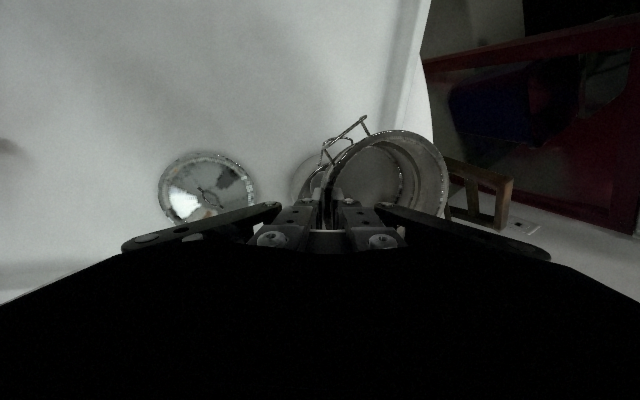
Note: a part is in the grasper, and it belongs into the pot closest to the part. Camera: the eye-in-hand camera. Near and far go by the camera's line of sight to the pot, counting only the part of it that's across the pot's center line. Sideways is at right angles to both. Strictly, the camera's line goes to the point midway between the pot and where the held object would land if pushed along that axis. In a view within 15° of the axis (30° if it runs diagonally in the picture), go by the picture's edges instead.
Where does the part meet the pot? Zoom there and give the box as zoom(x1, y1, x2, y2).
zoom(240, 60, 480, 300)
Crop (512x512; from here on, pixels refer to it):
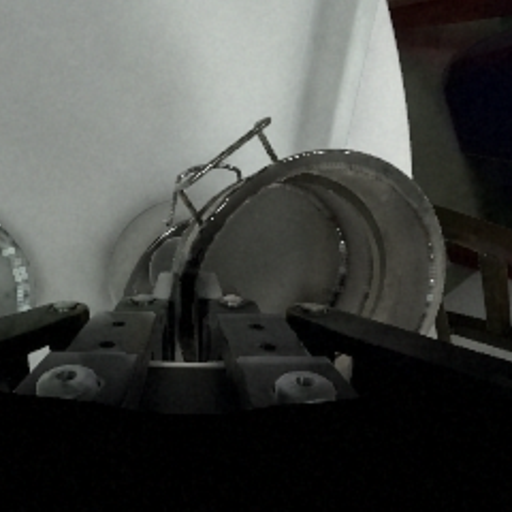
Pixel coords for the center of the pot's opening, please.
(221, 313)
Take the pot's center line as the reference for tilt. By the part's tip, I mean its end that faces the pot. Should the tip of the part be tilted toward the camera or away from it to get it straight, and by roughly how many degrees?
Toward the camera, 5°
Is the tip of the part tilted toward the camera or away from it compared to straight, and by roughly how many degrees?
Away from the camera, 5°
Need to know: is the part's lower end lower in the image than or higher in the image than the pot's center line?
higher
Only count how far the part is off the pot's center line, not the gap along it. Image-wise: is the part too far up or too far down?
Too far up
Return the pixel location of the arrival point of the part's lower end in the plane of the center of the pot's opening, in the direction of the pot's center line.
(251, 267)
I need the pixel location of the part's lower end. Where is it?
(261, 273)
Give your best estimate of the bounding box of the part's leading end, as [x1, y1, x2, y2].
[172, 178, 343, 355]
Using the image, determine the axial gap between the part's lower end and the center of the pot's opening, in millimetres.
9.5 mm
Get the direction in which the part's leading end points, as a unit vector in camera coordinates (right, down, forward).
[-0.20, -0.30, 0.93]
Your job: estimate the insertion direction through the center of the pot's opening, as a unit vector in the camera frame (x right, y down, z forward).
[-0.27, -0.34, 0.90]
